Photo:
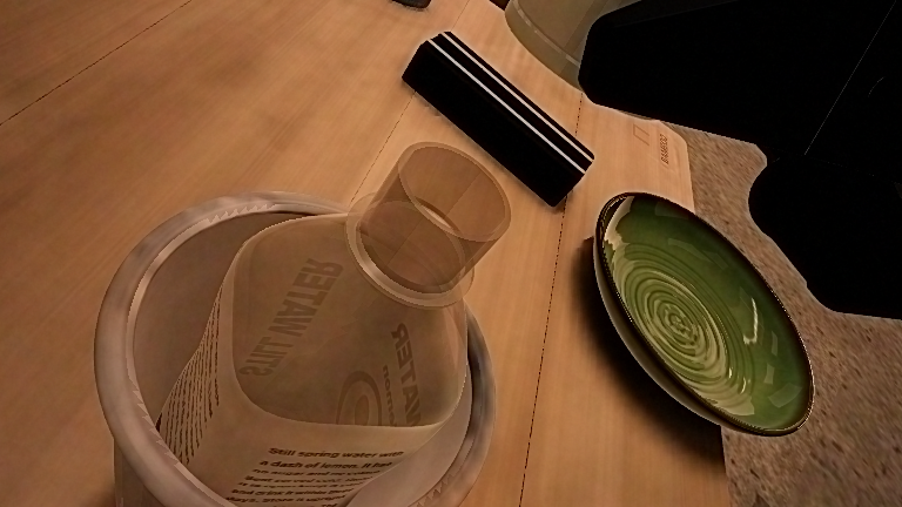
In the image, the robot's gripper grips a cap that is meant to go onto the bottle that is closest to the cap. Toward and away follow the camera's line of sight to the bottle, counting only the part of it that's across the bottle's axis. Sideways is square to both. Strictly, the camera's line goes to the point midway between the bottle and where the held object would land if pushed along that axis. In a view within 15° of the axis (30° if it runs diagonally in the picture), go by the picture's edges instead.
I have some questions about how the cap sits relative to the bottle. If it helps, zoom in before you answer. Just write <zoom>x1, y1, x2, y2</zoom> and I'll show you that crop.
<zoom>280, 0, 720, 440</zoom>
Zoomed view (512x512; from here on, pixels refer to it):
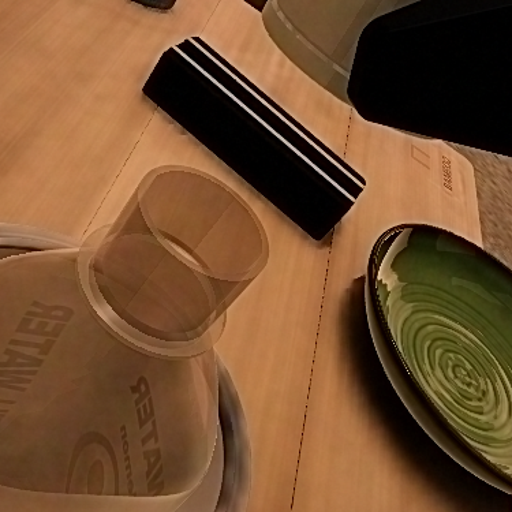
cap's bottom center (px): [357, 71]
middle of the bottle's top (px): [206, 220]
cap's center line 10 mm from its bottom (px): [399, 8]
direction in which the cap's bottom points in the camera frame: [-0.45, 0.68, 0.58]
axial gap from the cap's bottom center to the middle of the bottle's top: 31.8 mm
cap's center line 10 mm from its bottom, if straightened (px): [404, 14]
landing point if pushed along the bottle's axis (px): [240, 214]
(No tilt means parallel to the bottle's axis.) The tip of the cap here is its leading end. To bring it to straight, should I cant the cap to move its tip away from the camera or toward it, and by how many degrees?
Tip away from the camera, 5°
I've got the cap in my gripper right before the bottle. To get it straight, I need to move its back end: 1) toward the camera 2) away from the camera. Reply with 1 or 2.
1
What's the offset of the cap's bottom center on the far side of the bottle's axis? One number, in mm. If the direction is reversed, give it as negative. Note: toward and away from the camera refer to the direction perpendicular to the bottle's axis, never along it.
7.5
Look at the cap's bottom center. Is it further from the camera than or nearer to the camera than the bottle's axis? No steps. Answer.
further
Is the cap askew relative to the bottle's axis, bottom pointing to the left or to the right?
right
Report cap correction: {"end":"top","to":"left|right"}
{"end":"top","to":"right"}
